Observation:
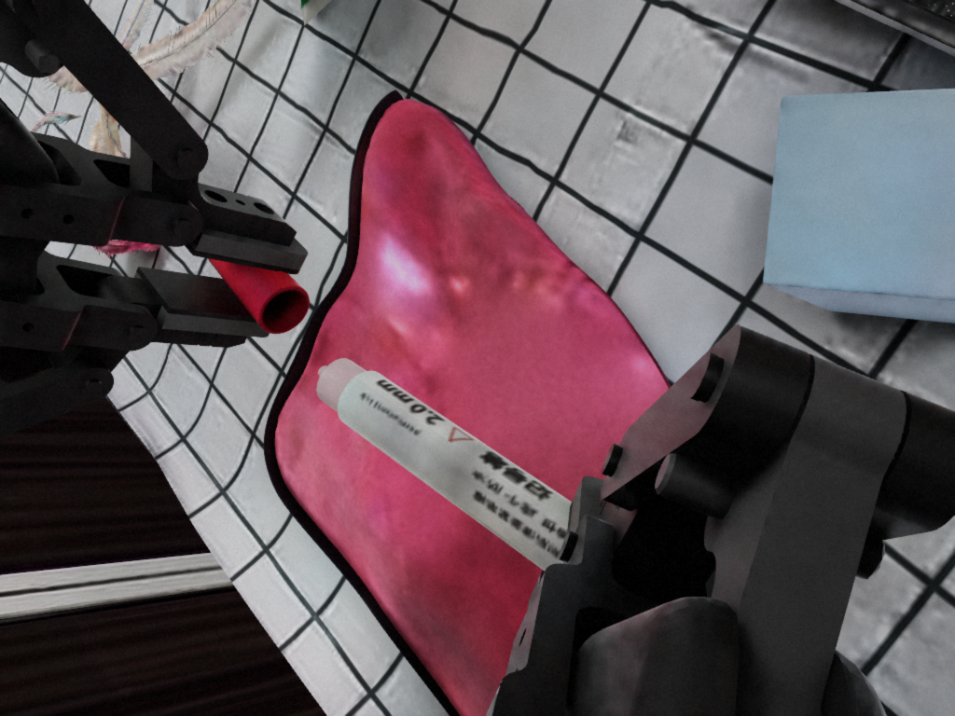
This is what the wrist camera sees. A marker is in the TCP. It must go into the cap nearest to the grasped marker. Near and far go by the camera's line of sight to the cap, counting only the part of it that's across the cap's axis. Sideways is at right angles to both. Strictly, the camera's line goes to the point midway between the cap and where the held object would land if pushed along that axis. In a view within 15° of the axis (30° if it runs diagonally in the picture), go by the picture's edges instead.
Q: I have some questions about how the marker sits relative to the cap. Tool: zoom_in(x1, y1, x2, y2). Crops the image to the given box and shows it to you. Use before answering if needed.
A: zoom_in(190, 220, 480, 510)
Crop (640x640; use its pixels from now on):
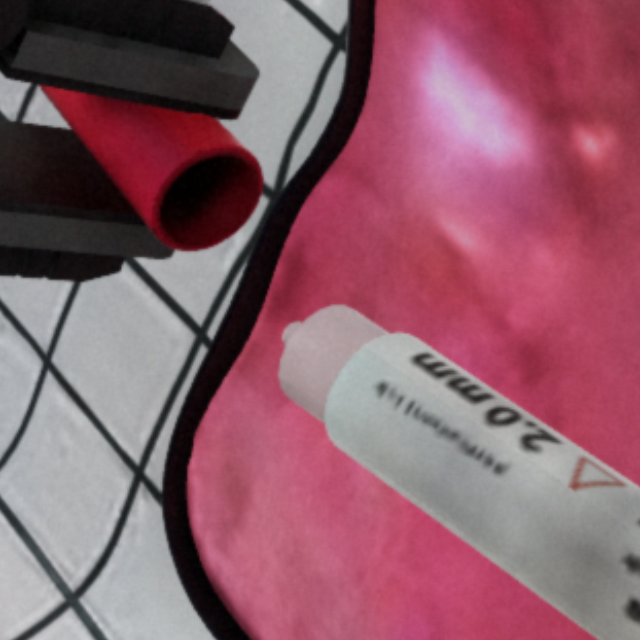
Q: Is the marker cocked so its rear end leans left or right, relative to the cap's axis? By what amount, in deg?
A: 10.3 deg right
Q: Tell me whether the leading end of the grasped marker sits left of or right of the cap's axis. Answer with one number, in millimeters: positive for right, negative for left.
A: -3.2
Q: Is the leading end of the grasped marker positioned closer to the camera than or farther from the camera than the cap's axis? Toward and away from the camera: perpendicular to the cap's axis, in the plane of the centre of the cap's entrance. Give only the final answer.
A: Closer
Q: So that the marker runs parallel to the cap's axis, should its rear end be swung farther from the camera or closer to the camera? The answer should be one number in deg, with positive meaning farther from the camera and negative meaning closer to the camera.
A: 0.6
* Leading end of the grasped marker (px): (288, 330)
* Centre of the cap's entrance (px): (209, 201)
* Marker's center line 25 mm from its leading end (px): (432, 431)
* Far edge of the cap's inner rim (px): (233, 229)
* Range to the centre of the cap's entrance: 26.3 cm
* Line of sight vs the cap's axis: 45.7 deg
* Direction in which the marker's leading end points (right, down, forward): [-0.72, -0.44, 0.53]
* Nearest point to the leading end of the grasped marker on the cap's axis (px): (340, 347)
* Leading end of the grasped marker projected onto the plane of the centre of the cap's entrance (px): (156, 180)
